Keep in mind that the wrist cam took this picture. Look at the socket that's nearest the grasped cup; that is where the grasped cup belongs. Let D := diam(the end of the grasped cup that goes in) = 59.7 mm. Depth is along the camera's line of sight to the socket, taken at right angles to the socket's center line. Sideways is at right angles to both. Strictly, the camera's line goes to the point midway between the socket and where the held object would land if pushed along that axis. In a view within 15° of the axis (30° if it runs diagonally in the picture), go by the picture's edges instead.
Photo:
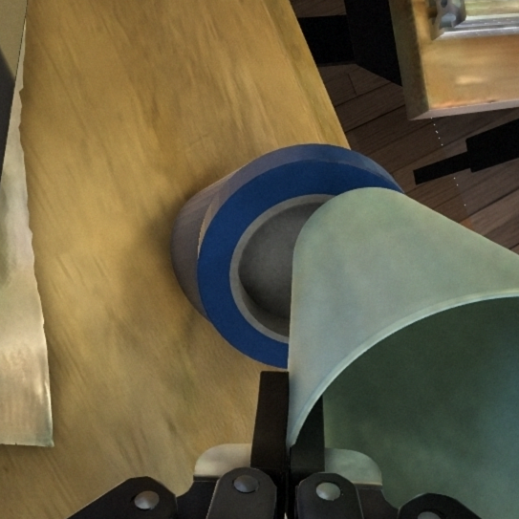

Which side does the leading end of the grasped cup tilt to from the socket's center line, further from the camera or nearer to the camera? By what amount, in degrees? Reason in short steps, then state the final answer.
If it were straight, the grasped cup would be seen about 27° from end-on
It's seen about 25° from end-on
Its rear end leans 27 - 25 = 2° nearer to the camera, so its leading end points further from the camera
Answer: Further, 2°

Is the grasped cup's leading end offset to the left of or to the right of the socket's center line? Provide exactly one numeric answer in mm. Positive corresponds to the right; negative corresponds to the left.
21.8

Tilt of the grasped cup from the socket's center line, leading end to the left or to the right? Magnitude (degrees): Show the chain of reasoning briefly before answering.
Leading end at (363, 256)
50 mm back along its center line: (395, 313)
If it were straight, that would be at (393, 319)
The difference has a component of 3.6 px to the right
At about 3.16 px/mm, that's 3.6 / 3.16 = 1.1 mm
Its rear end leans asin(1.1 / 50) = 1° that way, so its leading end points to the left
Answer: Left, 1°

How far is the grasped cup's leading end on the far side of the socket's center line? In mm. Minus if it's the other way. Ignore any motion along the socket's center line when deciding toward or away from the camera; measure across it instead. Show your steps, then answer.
Leading end at (363, 256), socket at (312, 274)
Gap along the axis ≈ 21.0 mm
Pushed straight in, it lands at (353, 236)
Its miss has a component of 20.9 px nearer to the camera
Scale that way ≈ 2.12 px/mm
Offset = 20.9 / 2.12 = 9.9 mm
Answer: -9.9
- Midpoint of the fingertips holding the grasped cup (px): (290, 402)
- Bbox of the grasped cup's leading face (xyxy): [292, 186, 434, 320]
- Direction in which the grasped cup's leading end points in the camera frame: [-0.02, -0.49, 0.87]
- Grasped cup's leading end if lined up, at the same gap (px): (319, 297)
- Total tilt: 2°
